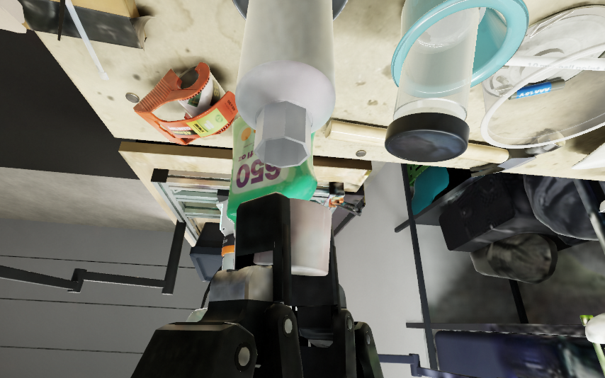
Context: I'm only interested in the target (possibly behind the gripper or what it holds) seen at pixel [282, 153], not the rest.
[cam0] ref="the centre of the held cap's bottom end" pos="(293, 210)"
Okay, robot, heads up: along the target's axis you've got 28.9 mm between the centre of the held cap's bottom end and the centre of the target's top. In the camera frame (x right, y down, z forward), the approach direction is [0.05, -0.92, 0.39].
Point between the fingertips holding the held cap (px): (288, 212)
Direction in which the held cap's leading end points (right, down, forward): [0.12, -0.94, 0.31]
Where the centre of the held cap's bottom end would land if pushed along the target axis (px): (295, 153)
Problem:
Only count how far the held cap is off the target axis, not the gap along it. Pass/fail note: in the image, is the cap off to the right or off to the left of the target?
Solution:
Off to the right
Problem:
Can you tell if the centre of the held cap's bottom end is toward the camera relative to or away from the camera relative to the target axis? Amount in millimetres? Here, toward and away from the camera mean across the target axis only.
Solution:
0 mm
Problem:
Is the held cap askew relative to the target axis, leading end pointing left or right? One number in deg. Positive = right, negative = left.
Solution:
4
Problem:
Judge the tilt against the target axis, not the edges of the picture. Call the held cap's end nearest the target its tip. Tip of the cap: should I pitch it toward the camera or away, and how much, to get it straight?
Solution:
Away, 5°
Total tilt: 7 degrees
